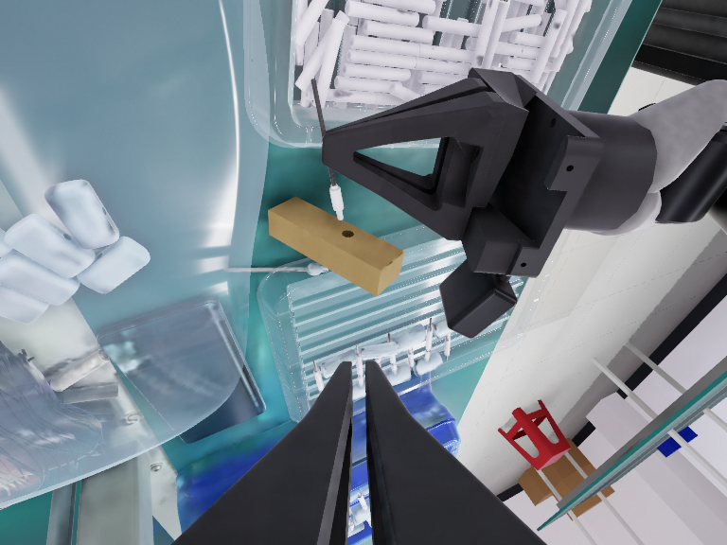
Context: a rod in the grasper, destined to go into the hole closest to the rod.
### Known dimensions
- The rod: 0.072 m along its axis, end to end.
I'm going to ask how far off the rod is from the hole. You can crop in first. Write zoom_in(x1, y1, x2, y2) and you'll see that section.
zoom_in(290, 150, 400, 260)
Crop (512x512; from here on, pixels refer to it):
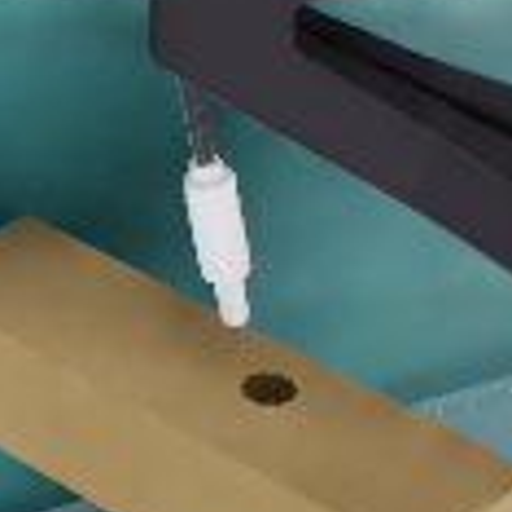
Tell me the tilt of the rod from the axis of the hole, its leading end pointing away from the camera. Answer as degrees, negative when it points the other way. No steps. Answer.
0
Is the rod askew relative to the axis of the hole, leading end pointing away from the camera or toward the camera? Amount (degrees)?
0°
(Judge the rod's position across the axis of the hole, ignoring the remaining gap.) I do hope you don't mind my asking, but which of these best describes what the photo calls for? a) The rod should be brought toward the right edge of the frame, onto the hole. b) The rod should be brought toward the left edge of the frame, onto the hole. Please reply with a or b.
a
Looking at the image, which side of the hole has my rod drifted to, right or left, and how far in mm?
Left, 5 mm
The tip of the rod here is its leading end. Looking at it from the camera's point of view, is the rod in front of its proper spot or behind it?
behind
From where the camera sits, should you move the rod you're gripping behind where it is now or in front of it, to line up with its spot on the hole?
In front
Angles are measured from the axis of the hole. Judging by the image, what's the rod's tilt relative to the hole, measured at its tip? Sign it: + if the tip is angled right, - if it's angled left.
14°
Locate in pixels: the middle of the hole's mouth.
x=269, y=389
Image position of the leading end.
x=236, y=320
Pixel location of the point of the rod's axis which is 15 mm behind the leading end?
x=214, y=207
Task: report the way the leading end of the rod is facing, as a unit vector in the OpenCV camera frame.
[0.13, 0.76, 0.64]
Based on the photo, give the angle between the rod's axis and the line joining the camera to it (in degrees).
59
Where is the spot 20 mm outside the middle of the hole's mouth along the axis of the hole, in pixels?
x=283, y=242
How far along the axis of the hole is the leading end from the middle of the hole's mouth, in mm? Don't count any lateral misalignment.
7 mm
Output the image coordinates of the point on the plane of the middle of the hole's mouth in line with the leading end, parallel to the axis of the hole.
x=232, y=368
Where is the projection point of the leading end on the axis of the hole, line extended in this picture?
x=273, y=340
